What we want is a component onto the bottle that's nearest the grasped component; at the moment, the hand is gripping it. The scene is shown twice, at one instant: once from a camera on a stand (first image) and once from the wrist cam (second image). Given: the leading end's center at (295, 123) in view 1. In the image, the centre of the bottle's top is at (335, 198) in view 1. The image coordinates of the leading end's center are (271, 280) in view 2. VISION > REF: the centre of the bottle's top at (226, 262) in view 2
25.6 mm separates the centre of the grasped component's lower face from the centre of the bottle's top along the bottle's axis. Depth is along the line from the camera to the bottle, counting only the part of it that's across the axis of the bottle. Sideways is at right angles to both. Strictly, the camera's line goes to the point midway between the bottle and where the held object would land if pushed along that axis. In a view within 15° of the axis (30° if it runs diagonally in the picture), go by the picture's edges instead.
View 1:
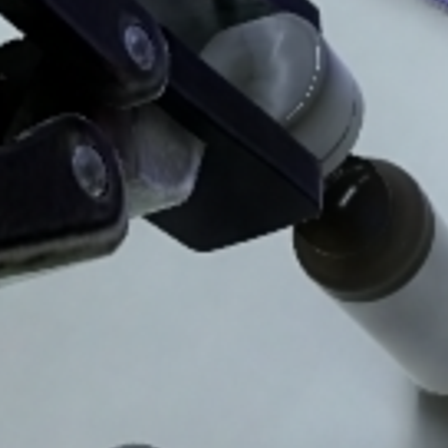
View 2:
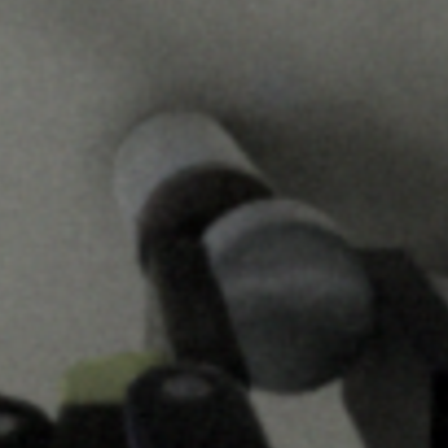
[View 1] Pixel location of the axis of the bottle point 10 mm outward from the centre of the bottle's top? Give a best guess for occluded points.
(309, 170)
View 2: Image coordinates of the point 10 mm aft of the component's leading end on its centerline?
(286, 303)
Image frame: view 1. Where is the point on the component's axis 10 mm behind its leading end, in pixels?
(264, 87)
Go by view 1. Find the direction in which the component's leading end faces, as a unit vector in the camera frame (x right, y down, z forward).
[0.63, 0.35, 0.69]
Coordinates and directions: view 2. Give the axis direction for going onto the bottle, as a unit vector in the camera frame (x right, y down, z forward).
[-0.06, -0.17, 0.98]
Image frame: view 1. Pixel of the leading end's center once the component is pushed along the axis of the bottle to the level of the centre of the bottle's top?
(362, 202)
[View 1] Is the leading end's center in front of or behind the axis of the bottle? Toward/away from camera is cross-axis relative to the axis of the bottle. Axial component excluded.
in front
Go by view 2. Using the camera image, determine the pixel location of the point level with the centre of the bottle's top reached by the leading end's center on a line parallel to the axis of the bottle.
(239, 231)
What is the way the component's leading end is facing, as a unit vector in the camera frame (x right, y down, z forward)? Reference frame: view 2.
[-0.06, -0.16, 0.99]
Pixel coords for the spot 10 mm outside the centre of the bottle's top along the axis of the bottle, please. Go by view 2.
(237, 281)
